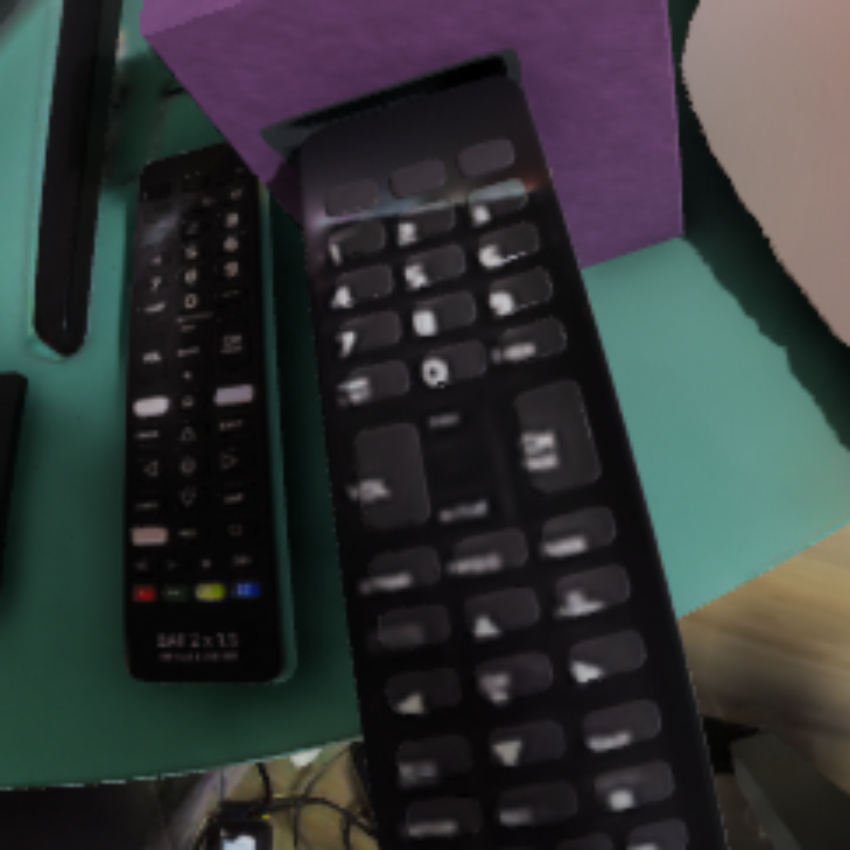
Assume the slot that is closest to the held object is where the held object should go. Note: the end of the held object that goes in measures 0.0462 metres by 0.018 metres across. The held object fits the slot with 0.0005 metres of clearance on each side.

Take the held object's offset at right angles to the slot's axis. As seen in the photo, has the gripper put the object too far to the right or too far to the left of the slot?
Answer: It has put it too far to the right.
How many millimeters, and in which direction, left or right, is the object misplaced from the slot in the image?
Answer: 2.8 mm, right
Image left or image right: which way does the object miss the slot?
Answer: Image right
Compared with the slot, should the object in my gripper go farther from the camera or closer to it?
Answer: It should go closer to the camera.
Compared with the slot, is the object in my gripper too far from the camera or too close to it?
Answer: It's too far from the camera.
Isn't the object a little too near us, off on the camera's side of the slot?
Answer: No
